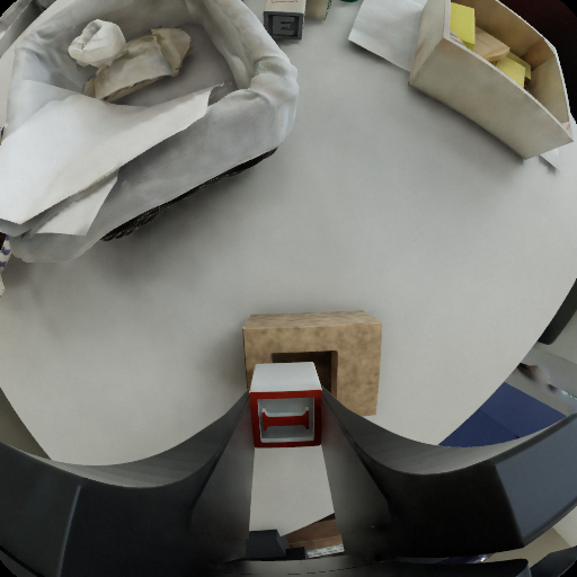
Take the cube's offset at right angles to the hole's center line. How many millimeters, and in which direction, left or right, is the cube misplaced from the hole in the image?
10.3 mm, left
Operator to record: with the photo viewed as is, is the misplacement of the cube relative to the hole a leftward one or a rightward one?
Leftward
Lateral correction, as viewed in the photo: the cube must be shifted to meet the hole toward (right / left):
Right
